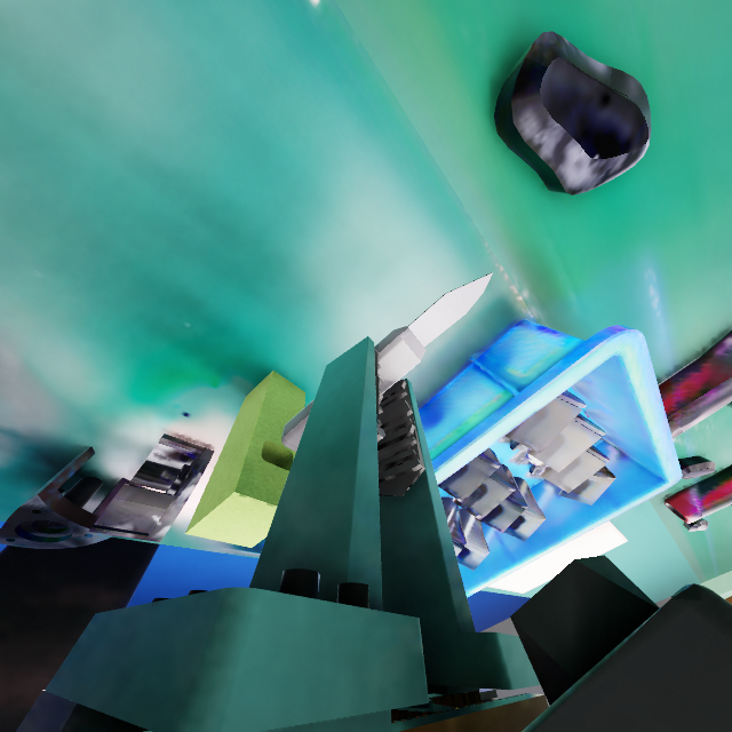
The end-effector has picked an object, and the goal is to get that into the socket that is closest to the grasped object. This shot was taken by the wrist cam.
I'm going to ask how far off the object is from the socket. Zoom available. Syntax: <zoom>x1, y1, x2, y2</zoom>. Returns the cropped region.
<zoom>200, 390, 350, 540</zoom>
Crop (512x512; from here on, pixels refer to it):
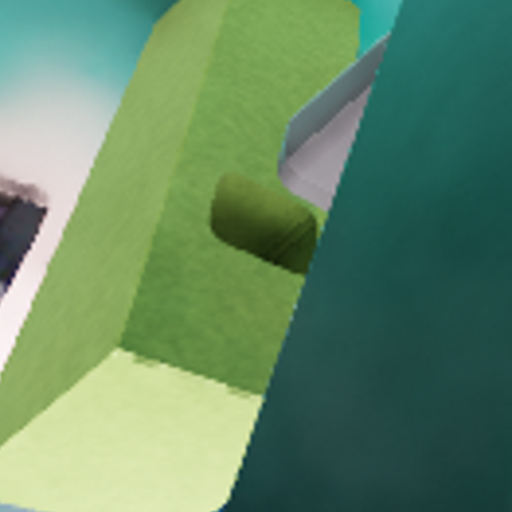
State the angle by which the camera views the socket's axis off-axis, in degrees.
49
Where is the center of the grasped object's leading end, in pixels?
(318, 183)
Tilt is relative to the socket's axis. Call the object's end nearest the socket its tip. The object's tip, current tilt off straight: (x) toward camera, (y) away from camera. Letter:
x
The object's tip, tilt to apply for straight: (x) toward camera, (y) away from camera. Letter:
y
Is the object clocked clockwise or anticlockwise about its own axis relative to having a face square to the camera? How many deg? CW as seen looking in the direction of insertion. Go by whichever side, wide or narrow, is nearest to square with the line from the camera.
33 degrees anticlockwise
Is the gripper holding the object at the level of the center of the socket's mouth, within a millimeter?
no
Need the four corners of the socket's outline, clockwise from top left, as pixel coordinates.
(221, 165), (320, 214), (313, 282), (204, 234)
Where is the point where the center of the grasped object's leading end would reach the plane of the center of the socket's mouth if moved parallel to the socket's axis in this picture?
(219, 266)
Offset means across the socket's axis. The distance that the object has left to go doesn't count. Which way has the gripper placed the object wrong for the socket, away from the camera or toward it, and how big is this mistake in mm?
Toward the camera, 12.4 mm.
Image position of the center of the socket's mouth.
(267, 223)
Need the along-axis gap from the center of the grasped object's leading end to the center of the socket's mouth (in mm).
21.5
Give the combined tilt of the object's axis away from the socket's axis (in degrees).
4
